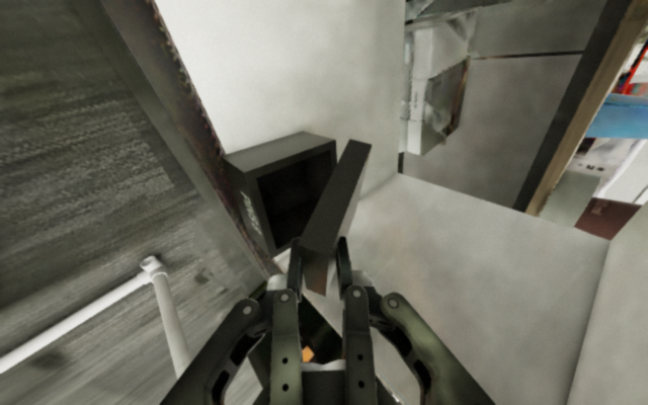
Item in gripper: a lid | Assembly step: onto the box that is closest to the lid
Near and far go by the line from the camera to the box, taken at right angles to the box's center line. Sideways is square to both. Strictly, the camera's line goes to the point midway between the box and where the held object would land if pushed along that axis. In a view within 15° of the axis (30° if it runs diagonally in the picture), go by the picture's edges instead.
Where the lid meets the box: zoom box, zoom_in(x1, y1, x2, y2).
zoom_in(130, 85, 450, 405)
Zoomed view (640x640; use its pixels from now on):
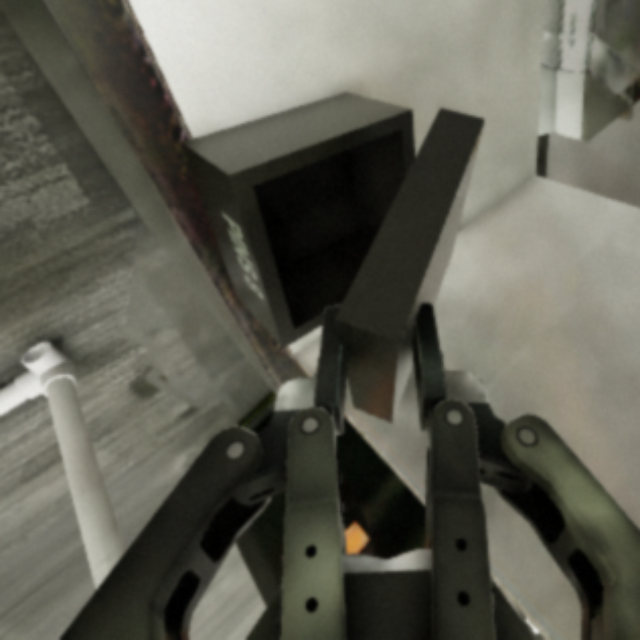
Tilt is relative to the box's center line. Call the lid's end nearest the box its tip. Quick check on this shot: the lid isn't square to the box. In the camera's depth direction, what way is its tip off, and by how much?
Toward the camera, 29°
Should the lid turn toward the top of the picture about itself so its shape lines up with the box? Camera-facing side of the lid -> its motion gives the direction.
Yes
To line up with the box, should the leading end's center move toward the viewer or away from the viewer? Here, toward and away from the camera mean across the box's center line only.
Away
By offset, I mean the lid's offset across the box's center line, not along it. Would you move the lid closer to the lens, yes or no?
No
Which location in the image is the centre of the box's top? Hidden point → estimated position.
(347, 230)
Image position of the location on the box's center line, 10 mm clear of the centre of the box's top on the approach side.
(358, 237)
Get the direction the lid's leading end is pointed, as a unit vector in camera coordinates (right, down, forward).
[-0.93, -0.30, 0.20]
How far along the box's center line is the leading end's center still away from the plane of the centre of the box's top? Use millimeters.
44.8 mm
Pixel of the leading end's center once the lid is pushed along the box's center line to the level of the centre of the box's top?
(335, 230)
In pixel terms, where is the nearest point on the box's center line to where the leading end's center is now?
(405, 267)
